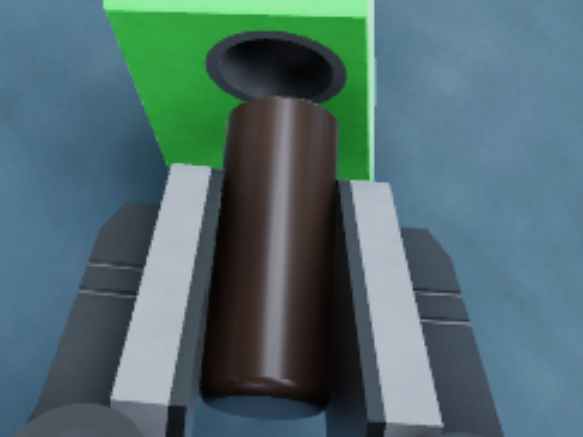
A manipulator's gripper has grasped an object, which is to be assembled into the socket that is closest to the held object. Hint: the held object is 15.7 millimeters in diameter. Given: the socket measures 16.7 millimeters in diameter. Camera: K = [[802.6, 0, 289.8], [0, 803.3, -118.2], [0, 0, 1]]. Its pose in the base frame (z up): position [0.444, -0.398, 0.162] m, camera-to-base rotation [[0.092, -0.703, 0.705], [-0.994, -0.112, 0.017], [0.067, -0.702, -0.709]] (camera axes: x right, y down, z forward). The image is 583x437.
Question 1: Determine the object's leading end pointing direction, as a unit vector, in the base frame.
[1.00, 0.04, 0.02]

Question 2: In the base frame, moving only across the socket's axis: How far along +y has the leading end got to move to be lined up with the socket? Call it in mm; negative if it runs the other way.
+1.8

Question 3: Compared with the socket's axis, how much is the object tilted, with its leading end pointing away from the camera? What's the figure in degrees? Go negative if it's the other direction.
-1

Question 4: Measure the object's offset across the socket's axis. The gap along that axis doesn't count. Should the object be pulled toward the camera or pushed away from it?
pulled

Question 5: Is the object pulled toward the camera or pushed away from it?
pushed

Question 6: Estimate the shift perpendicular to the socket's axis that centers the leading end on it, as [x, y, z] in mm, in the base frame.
[0.0, 1.8, 1.8]

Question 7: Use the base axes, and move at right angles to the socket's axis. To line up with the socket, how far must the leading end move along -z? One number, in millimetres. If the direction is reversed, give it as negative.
-1.8
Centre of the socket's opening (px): [275, 71]
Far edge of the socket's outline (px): [272, 101]
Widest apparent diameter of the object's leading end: 112 px
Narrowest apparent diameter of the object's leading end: 53 px
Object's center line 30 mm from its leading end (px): [266, 365]
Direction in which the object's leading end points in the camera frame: [0.06, -0.72, 0.69]
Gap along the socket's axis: 6.9 mm
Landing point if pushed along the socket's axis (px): [287, 79]
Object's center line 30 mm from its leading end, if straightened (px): [256, 363]
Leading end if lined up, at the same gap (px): [270, 115]
